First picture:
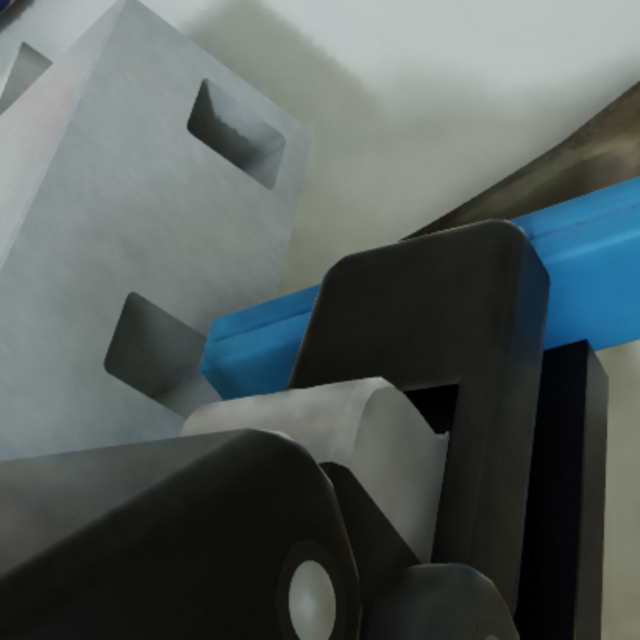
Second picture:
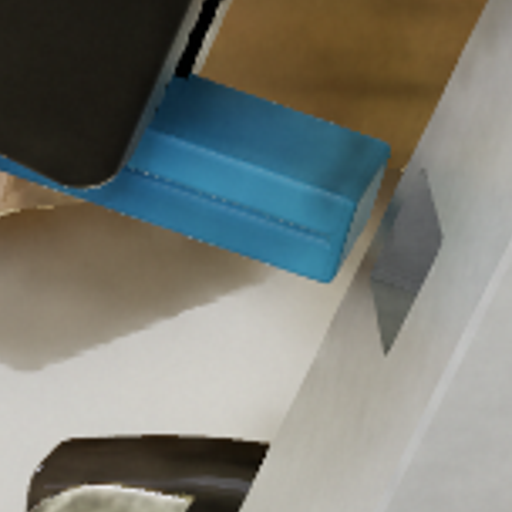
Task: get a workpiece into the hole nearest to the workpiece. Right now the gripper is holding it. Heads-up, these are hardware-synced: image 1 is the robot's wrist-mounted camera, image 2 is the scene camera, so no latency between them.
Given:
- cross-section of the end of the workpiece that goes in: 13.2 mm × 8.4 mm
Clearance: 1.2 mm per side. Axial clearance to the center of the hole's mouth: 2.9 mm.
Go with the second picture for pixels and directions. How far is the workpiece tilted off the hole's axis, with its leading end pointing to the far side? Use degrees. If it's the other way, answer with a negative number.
-18

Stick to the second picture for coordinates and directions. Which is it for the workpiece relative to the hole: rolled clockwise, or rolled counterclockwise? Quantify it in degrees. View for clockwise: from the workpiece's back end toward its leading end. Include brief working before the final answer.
Across its leading end, its midline runs from x=349, y=256 to x=376, y=171
Matched to the hole, that would run from x=348, y=258 to x=378, y=169
So it's rolled about 7° clockwise
Answer: 7 deg clockwise

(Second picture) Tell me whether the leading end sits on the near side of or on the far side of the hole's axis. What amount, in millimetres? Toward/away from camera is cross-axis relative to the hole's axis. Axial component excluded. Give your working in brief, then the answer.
The second picture: leading end at x=363, y=214, hole at x=404, y=258
The first picture: leading end at x=233, y=380, hole at x=170, y=361
Let g be the gap along the axis, d the offset away from the second picture's camera, and s the offset downward in the second picture
s ≈ -2.2 mm
In the second picture it looks 4.5 mm out along the axis: 0.97 g + 0.25 d = 4.5
In the first picture it looks 5.4 mm across the axis (down is positive): 0.52 d - 0.86 s = 5.4
Solving: g = 2.9 mm, d = 6.7 mm
Answer: 6.7 mm to the far side

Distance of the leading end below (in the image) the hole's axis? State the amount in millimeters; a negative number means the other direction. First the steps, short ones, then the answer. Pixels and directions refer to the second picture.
Leading end at x=363, y=214, hole at x=404, y=258
Gap along the axis ≈ 2.9 mm
Pushed straight in, it lands at x=395, y=226
Its miss has a component of 27.3 px toward the top of the picture
Scale that way ≈ 12.41 px/mm
Offset = 27.3 / 12.41 = 2.2 mm
Answer: -2.2

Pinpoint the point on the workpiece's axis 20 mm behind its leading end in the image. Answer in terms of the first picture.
x=389, y=335

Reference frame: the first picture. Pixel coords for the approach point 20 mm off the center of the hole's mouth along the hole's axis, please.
x=283, y=300

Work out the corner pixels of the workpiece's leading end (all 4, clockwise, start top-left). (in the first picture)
x=210, y=317, x=268, y=390, x=257, y=445, x=195, y=370

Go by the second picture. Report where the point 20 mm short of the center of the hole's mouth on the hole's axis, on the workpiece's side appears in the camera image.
x=165, y=170

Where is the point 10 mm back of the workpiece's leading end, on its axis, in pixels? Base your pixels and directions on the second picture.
x=247, y=172

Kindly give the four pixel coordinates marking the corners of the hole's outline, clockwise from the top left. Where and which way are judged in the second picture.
x=423, y=163, x=444, y=241, x=384, y=360, x=368, y=275

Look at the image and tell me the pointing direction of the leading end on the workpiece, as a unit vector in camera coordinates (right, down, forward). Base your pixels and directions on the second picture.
[0.94, 0.34, 0.05]

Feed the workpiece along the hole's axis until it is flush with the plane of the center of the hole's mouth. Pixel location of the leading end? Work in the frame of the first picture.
x=218, y=388

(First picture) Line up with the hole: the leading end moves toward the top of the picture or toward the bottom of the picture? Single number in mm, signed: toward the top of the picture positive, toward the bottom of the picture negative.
5.2
